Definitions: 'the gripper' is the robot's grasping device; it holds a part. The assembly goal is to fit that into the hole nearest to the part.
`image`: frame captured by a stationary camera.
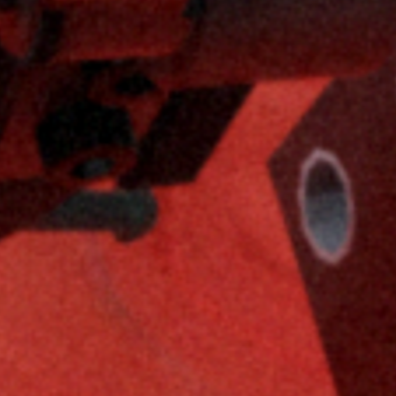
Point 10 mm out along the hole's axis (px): (236, 217)
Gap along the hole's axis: 19.0 mm
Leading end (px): (146, 211)
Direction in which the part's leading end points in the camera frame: [0.73, 0.05, 0.68]
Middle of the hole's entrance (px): (325, 206)
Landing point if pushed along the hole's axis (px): (321, 190)

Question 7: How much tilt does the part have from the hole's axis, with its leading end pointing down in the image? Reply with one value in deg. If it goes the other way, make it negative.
6
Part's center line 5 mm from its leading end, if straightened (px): (96, 217)

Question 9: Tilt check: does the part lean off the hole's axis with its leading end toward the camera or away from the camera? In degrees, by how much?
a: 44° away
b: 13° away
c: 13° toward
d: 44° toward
b
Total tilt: 15°
